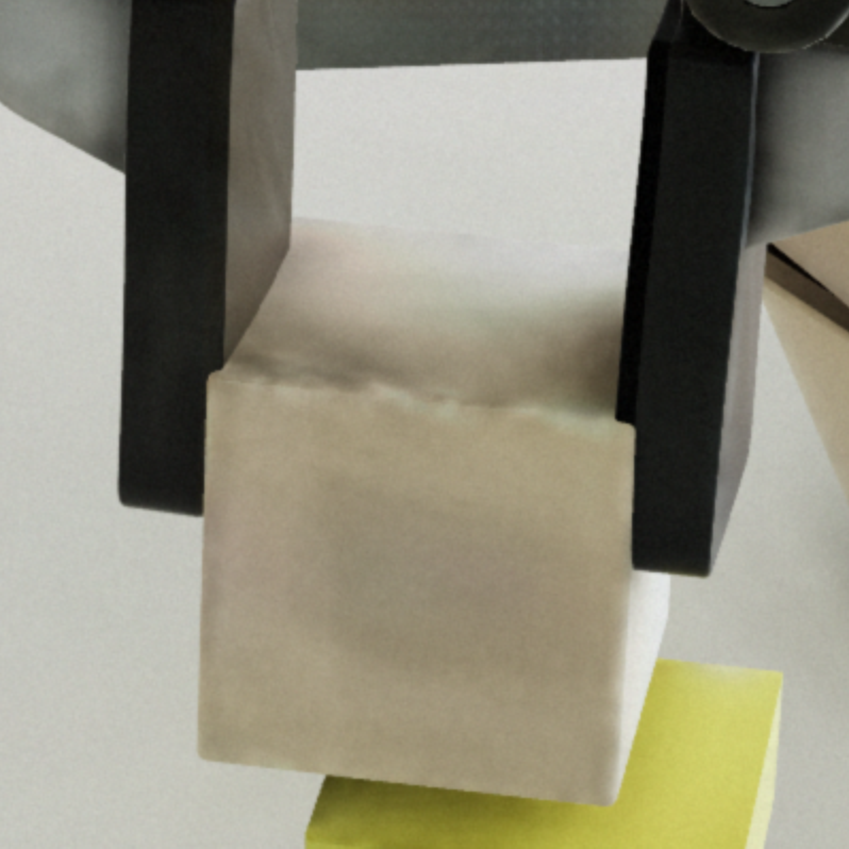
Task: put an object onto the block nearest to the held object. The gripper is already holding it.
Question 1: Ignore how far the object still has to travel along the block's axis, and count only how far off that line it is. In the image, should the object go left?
No

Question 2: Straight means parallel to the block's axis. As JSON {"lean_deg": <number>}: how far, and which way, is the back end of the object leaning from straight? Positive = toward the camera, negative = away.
{"lean_deg": -3}
